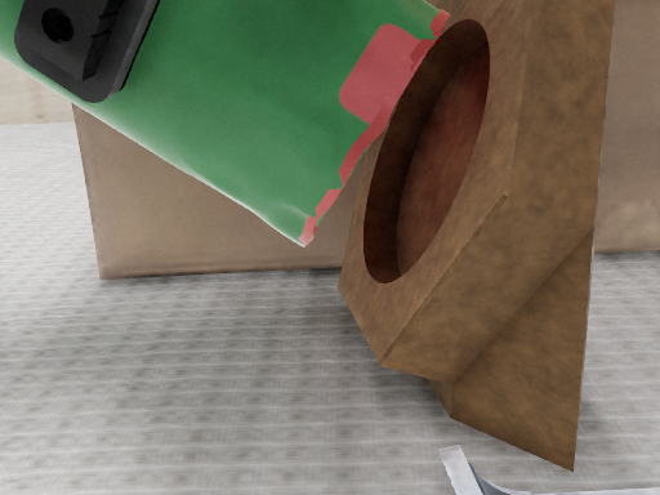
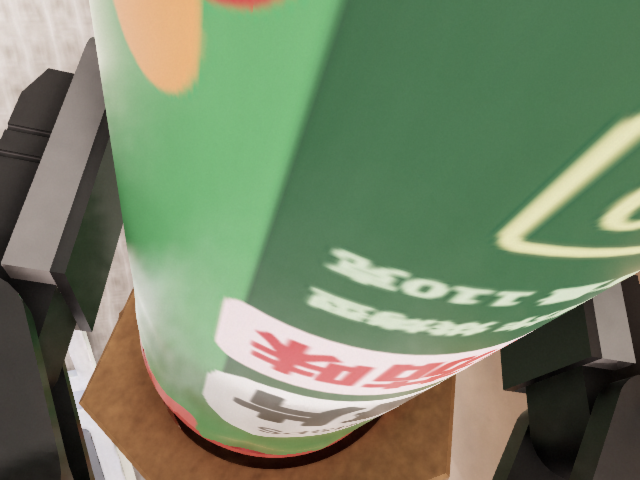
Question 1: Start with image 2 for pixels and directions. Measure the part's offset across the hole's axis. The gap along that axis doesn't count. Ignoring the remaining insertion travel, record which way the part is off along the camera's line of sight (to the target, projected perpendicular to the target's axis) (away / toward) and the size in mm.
Toward, 1 mm
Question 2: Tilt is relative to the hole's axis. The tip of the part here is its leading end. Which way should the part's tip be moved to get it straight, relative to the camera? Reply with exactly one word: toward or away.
toward
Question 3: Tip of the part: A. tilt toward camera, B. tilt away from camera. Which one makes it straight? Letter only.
A
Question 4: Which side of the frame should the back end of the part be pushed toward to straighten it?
Left
